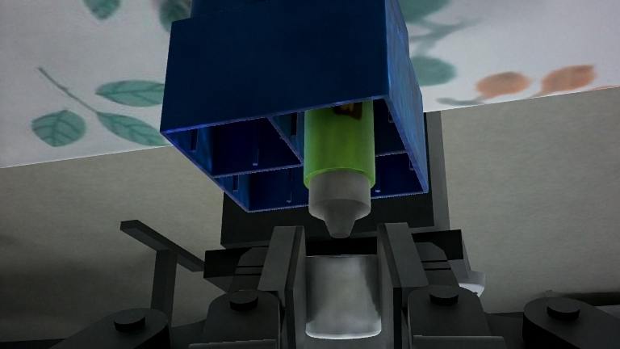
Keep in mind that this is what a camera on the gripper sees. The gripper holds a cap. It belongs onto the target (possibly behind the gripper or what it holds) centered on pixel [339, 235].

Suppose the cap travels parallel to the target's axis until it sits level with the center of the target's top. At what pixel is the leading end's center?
(340, 235)

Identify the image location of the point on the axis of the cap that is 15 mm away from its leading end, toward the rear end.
(342, 319)

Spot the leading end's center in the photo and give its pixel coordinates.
(340, 255)

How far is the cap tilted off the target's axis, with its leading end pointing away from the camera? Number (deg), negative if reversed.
-18

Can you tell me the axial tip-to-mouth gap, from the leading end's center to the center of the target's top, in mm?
5 mm

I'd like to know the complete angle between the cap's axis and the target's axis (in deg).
18°
